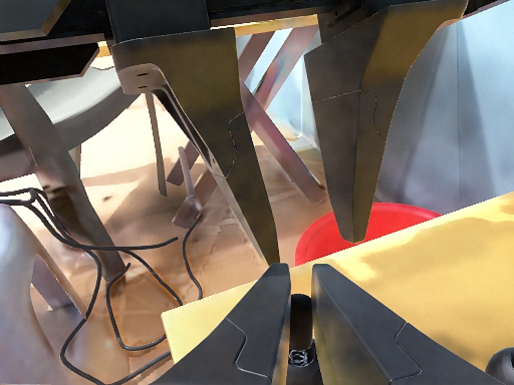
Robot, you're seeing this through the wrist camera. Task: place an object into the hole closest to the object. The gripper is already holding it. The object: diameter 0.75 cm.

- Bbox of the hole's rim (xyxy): [281, 337, 314, 366]
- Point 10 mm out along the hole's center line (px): (297, 326)
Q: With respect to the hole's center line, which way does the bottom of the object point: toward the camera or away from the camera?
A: Toward
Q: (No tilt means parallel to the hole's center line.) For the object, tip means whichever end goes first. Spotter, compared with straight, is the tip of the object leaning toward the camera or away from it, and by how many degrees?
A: Toward the camera, 20°
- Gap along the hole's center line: 3.0 mm
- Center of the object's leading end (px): (297, 343)
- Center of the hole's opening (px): (298, 351)
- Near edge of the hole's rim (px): (298, 366)
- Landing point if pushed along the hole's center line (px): (298, 350)
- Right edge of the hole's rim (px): (315, 351)
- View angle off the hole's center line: 37°
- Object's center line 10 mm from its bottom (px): (298, 309)
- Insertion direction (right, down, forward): [0.08, 0.84, 0.53]
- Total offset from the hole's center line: 0.2 mm
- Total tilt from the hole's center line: 21°
